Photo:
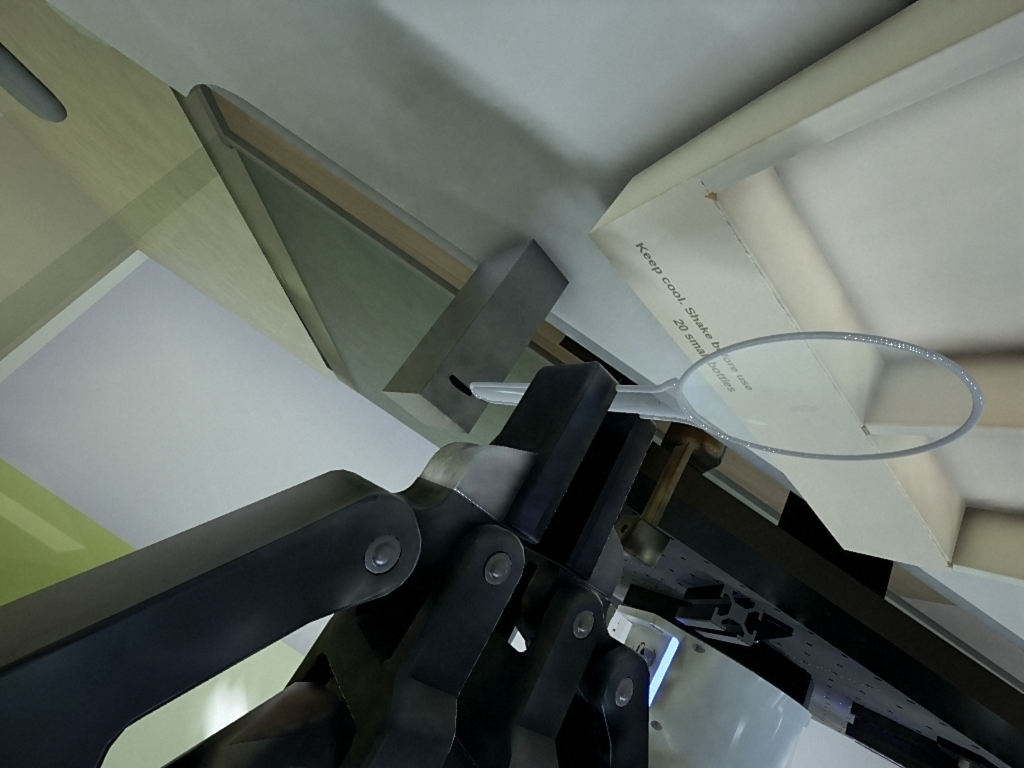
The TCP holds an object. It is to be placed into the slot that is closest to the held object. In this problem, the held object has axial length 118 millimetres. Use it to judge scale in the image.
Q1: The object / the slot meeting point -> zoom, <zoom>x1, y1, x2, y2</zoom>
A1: <zoom>420, 330, 540, 450</zoom>
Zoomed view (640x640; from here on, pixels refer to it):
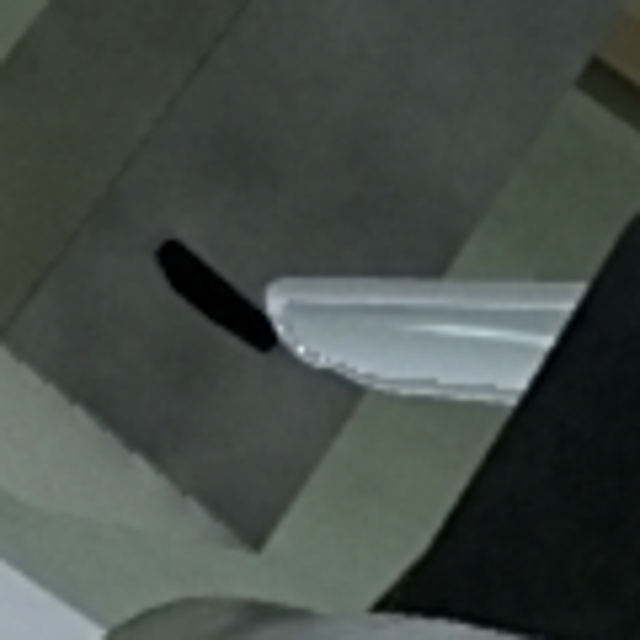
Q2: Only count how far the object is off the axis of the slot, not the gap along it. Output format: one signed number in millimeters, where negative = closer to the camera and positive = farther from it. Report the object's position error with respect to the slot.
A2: -3.0
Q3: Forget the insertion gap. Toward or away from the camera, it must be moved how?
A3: Away from the camera
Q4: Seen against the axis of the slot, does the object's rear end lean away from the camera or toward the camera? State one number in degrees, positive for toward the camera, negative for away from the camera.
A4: -1
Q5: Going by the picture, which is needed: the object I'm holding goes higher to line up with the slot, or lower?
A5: higher
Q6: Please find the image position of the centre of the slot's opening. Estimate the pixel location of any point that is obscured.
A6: (216, 299)
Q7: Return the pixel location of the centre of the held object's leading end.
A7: (297, 338)
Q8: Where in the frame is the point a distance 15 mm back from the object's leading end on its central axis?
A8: (424, 343)
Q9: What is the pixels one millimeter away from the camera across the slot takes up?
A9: 12.9
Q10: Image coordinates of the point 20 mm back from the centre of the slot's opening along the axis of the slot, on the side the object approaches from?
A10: (360, 302)
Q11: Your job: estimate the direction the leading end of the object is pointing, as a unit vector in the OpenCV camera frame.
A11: [-0.56, 0.00, 0.83]
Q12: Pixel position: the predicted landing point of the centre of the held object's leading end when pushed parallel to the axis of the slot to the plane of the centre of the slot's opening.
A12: (176, 332)
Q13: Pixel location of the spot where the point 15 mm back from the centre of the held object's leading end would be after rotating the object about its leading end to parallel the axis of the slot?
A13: (422, 344)
